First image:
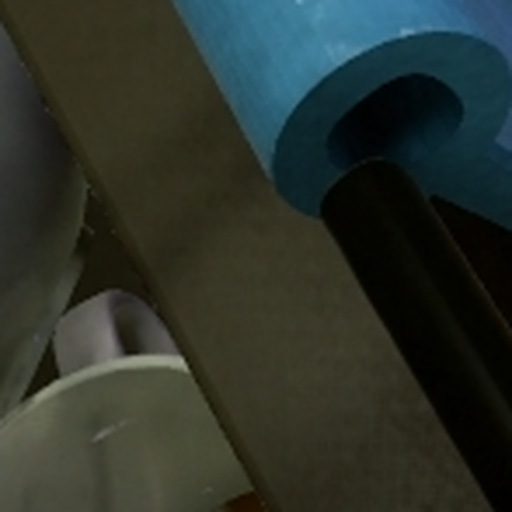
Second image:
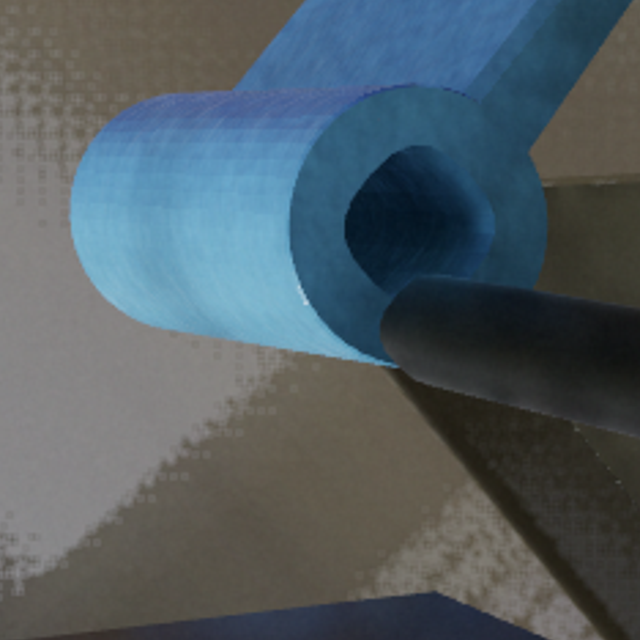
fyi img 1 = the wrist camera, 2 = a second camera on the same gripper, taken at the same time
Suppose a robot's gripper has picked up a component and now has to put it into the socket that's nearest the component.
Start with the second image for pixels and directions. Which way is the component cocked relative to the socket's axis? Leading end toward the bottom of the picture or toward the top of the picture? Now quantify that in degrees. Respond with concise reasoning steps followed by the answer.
Leading end at [425, 327]
30 mm back along its center line: [563, 356]
If it were straight, that would be at [588, 349]
The difference has a component of 8.9 px toward the bottom of the picture
At about 14.39 px/mm, that's 8.9 / 14.39 = 0.6 mm
Its back end leans asin(0.6 / 30) = 1° that way, so its leading end points toward the top of the picture
So: 1 deg up

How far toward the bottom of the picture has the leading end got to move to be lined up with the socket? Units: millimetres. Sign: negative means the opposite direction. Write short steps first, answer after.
Leading end at [425, 327], socket at [420, 226]
Gap along the axis ≈ 8.7 mm
Pushed straight in, it lands at [385, 322]
Its miss has a component of 98.5 px toward the bottom of the picture
Scale that way ≈ 12.49 px/mm
Offset = 98.5 / 12.49 = 7.9 mm
So: -7.9

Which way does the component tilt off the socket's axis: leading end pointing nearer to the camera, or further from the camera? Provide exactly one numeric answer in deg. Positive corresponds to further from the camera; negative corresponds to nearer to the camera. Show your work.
Leading end at [425, 327]
30 mm back along its center line: [563, 356]
If it were straight, that would be at [588, 349]
The difference has a component of 23.4 px nearer to the camera
At about 13.0 px/mm, that's 23.4 / 13.0 = 1.8 mm
Its back end leans asin(1.8 / 30) = 3° that way, so its leading end points further from the camera
So: 3

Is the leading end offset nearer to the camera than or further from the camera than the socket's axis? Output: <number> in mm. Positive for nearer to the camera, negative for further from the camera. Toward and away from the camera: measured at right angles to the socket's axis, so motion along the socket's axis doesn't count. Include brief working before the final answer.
The second image: leading end at [425, 327], socket at [420, 226]
The first image: leading end at [362, 189], socket at [395, 129]
Let g be the gap along the axis, d the offset away from the second image's camera, and s the offset downward in the second image
s ≈ 7.9 mm
In the second image it looks 0.9 mm out along the axis: 0.38 g + 0.93 d - 0.04 s = 0.9
In the first image it looks 2.8 mm out along the axis: 0.79 g + 0.48 d - 0.38 s = 2.8
Solving: g = 8.7 mm, d = -2.3 mm
So: 2.3
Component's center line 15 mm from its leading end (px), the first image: [439, 315]
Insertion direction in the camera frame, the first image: [-0.49, -0.68, 0.54]
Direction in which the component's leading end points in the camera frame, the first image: [-0.50, -0.64, 0.59]
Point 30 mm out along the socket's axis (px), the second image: [576, 236]
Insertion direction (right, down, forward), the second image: [-0.44, -0.07, 0.89]
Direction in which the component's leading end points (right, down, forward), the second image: [-0.39, -0.09, 0.92]
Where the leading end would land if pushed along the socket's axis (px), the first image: [320, 117]

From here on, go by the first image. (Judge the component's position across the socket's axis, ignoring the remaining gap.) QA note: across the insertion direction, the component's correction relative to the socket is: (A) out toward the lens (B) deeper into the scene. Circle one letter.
B
